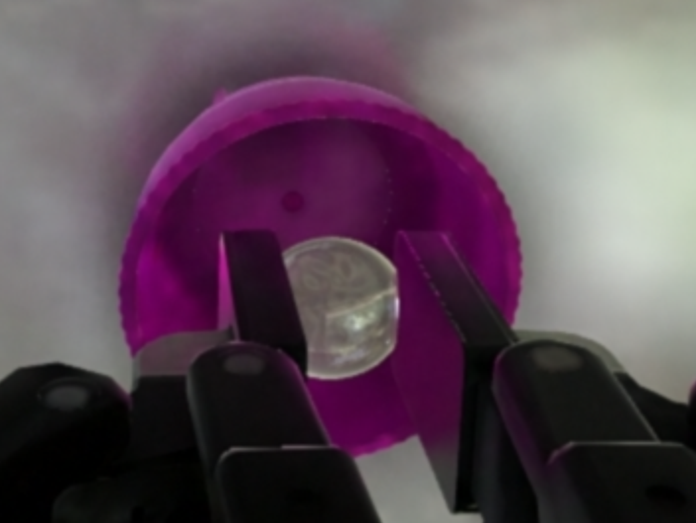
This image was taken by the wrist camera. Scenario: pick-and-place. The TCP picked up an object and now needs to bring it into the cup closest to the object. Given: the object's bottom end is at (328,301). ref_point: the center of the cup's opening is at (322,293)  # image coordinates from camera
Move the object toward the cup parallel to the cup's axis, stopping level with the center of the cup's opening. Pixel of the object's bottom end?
(324,290)
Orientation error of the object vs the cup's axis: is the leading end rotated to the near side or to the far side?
far side
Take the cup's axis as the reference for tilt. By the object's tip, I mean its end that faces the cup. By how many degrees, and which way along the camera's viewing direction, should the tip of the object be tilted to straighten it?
3.6° toward the camera
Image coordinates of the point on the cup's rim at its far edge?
(371,442)
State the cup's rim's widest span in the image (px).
374
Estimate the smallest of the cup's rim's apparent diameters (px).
328
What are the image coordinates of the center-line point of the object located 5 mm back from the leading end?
(333,316)
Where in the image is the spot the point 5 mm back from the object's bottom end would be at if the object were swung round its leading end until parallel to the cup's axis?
(333,318)
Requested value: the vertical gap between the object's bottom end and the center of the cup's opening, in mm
3.0
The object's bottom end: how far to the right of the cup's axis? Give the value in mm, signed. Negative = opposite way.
0.4
